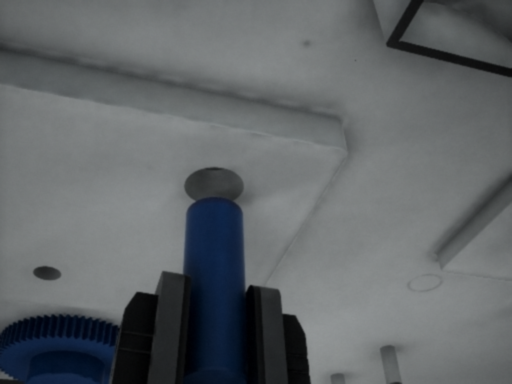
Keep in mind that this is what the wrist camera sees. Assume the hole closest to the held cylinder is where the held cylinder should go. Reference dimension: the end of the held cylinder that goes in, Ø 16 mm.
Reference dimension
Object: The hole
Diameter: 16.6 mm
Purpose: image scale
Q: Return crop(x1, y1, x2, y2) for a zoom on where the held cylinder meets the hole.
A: crop(70, 74, 380, 384)
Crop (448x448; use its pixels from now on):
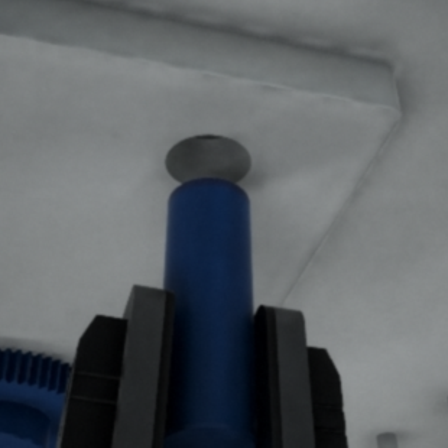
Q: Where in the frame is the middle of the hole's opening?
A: (208, 163)
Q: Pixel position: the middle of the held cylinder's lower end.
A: (209, 203)
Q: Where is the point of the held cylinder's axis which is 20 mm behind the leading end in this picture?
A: (207, 288)
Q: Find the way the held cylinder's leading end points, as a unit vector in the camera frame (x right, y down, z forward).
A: [-0.04, -0.73, 0.68]
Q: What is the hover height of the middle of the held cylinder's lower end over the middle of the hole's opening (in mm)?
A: 8.6
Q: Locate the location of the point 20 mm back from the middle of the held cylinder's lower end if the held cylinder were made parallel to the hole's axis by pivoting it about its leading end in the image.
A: (209, 293)
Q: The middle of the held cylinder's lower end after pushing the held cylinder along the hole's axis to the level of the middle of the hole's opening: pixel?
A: (209, 169)
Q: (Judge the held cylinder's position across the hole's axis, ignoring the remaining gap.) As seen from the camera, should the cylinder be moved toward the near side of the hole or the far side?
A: near
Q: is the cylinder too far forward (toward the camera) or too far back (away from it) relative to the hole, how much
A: too far back, 1.8 mm
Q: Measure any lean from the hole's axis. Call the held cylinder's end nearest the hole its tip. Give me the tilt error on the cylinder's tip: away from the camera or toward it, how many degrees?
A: Away from the camera, 4°
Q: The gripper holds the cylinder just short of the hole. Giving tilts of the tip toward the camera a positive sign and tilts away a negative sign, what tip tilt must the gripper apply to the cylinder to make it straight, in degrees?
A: +4°
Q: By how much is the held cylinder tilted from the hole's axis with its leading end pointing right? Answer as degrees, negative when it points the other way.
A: 1
